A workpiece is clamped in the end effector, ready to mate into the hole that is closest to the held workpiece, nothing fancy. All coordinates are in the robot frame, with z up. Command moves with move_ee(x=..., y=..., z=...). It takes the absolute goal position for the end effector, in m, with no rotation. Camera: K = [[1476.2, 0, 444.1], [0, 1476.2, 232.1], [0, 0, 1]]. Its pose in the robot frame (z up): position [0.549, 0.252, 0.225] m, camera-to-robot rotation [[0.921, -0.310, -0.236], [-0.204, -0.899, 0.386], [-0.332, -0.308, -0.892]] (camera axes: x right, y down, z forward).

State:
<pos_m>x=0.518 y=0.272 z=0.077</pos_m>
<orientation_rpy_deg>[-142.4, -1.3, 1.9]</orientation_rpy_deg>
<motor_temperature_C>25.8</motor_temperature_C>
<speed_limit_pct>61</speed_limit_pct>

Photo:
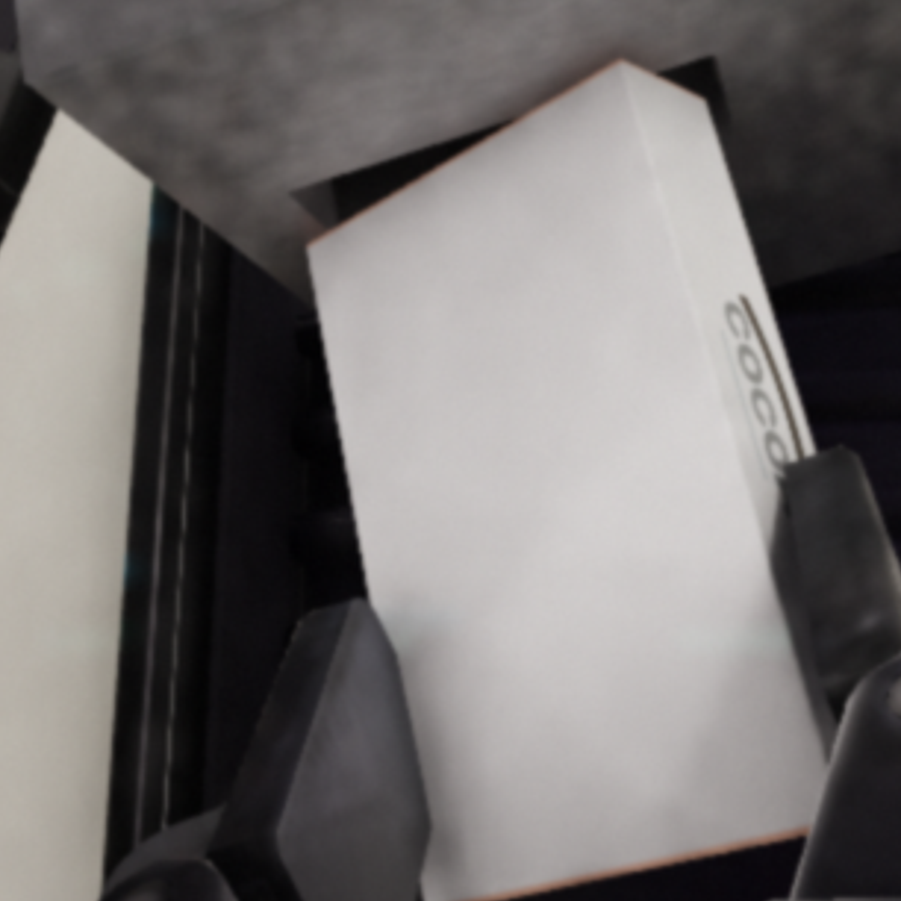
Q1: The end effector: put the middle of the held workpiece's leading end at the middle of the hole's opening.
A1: move_ee(x=0.521, y=0.273, z=0.078)
